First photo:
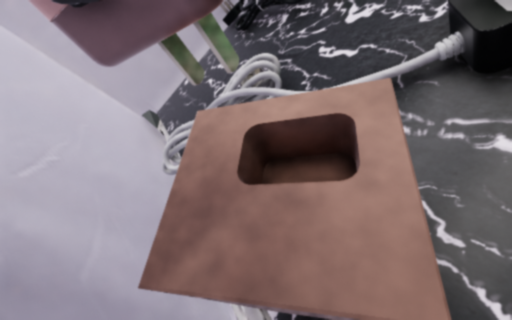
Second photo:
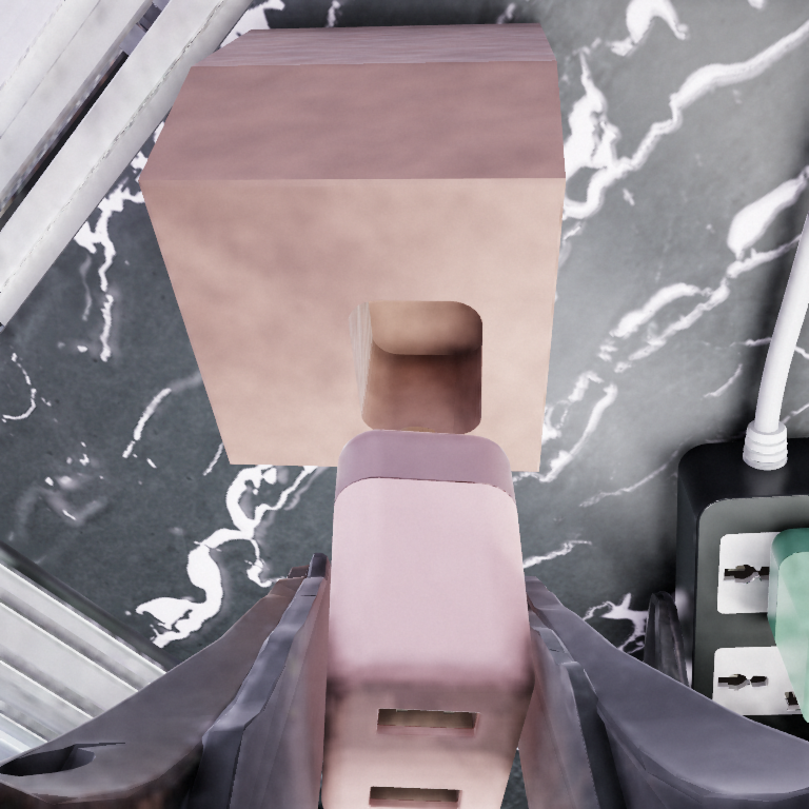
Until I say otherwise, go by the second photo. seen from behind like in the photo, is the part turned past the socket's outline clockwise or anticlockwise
clockwise
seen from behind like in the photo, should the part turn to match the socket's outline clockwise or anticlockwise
anticlockwise
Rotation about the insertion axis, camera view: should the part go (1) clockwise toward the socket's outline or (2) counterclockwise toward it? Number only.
2
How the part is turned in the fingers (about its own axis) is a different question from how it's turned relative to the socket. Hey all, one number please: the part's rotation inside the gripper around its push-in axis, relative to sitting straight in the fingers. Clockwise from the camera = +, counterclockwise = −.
8°
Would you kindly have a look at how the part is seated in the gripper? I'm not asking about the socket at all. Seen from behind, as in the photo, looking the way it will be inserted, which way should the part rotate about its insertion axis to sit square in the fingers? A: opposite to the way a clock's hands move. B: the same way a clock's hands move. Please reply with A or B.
A
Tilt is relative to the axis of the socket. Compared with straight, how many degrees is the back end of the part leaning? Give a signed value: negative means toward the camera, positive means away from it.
-11°
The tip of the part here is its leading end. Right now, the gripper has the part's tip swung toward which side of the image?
Left
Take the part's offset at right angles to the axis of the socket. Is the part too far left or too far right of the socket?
right
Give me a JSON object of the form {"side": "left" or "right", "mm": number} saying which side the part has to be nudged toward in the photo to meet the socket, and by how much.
{"side": "left", "mm": 1}
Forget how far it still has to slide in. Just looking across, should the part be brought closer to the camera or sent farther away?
farther away
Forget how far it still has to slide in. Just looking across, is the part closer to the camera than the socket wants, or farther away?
closer
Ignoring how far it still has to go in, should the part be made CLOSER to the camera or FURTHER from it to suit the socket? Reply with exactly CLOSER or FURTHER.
FURTHER
